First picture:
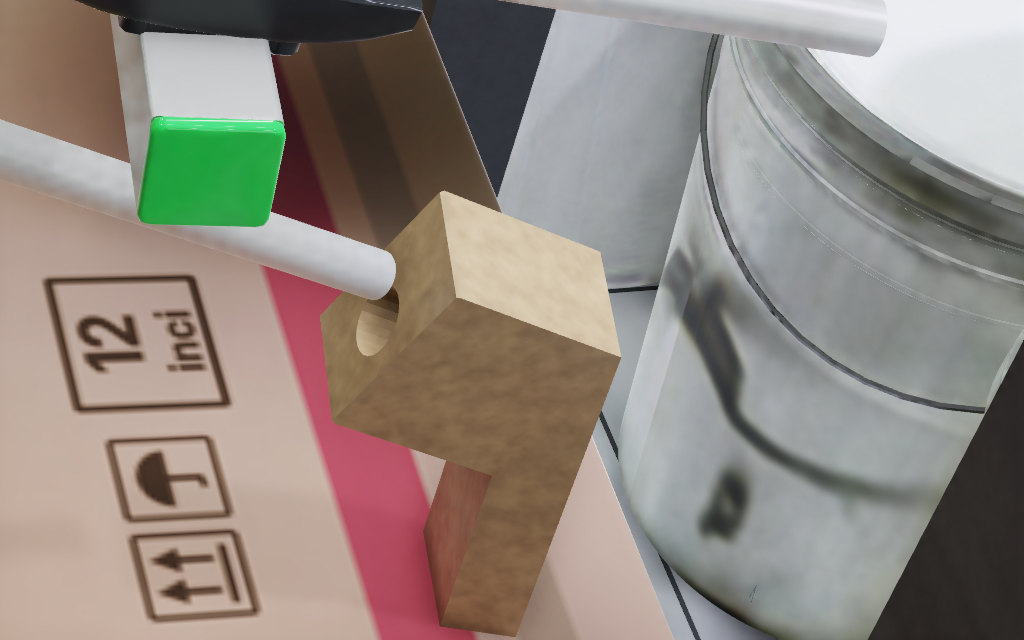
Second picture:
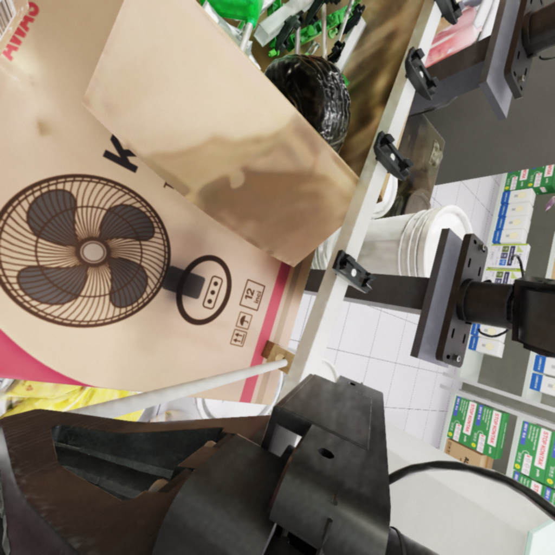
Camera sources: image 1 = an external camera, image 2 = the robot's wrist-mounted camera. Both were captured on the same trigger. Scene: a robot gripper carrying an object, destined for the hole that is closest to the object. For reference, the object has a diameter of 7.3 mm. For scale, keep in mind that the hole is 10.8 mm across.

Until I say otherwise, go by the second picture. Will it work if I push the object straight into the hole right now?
No. Tilt the object's tail end 12° toward the top of the picture and 6° to the far side, pivoting on its leading end. Move the object 2 mm toward the top of the picture and 8 mm to the far side. Then slide it straight in.
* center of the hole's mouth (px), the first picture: (377, 320)
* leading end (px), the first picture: (377, 275)
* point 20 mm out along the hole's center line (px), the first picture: (261, 278)
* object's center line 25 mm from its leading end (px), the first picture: (247, 232)
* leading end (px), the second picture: (284, 362)
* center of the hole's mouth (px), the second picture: (280, 359)
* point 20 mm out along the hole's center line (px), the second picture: (270, 356)
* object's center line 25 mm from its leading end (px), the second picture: (273, 365)
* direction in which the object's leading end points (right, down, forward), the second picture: [0.41, 0.15, 0.90]
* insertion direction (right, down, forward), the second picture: [0.45, 0.36, 0.82]
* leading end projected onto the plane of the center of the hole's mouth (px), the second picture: (286, 363)
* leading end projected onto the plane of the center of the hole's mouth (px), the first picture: (411, 287)
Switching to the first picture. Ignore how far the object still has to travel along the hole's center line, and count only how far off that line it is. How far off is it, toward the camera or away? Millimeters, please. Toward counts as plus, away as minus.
+6 mm
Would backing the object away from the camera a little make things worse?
No
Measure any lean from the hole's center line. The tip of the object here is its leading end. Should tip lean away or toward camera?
toward
